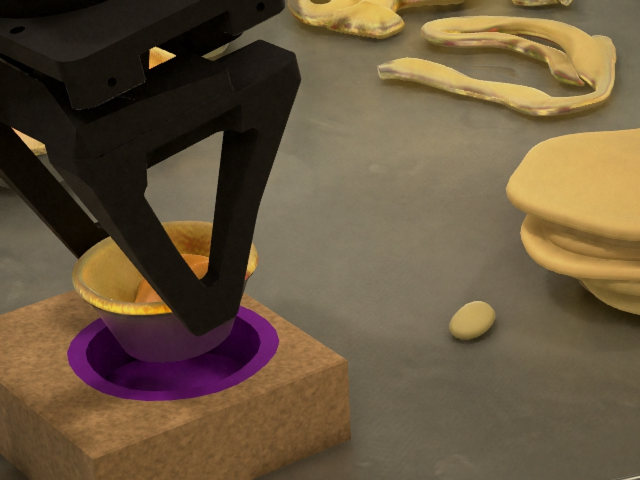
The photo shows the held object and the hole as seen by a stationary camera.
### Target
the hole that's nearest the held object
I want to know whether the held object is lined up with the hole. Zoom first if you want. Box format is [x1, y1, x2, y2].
[20, 170, 330, 480]
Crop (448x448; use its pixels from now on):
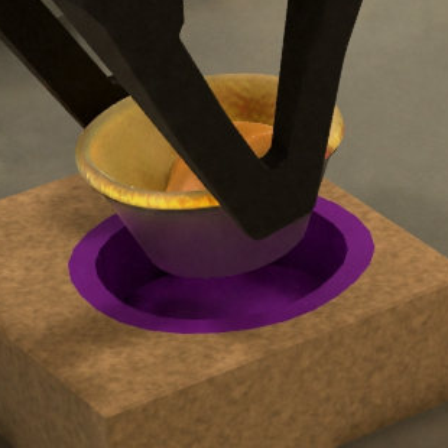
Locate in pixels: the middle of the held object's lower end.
(227, 242)
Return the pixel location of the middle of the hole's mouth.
(221, 256)
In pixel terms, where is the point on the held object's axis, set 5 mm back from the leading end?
(223, 220)
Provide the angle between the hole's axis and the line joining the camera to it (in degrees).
61°
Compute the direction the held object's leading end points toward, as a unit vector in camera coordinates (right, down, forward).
[0.13, 0.89, 0.43]
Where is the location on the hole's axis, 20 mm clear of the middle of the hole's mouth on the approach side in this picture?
(214, 166)
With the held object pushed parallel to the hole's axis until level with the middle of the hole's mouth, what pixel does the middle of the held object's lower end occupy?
(228, 255)
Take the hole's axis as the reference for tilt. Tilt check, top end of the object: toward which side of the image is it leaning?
Left
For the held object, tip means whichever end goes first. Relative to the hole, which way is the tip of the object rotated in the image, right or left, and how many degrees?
Right, 5 degrees
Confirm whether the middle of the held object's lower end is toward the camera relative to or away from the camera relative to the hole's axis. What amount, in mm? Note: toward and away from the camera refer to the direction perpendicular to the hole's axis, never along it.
Away, 0.3 mm
